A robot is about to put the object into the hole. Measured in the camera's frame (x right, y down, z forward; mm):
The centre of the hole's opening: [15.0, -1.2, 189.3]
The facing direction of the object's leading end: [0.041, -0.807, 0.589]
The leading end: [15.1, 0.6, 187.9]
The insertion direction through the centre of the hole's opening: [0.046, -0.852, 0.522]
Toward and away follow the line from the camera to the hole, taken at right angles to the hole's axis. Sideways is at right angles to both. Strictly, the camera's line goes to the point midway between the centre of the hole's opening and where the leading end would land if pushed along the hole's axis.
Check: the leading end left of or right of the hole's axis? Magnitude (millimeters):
0.2 mm right

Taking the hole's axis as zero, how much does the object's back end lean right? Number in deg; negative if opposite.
1

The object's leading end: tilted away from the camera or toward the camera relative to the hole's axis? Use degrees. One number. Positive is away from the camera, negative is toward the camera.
5
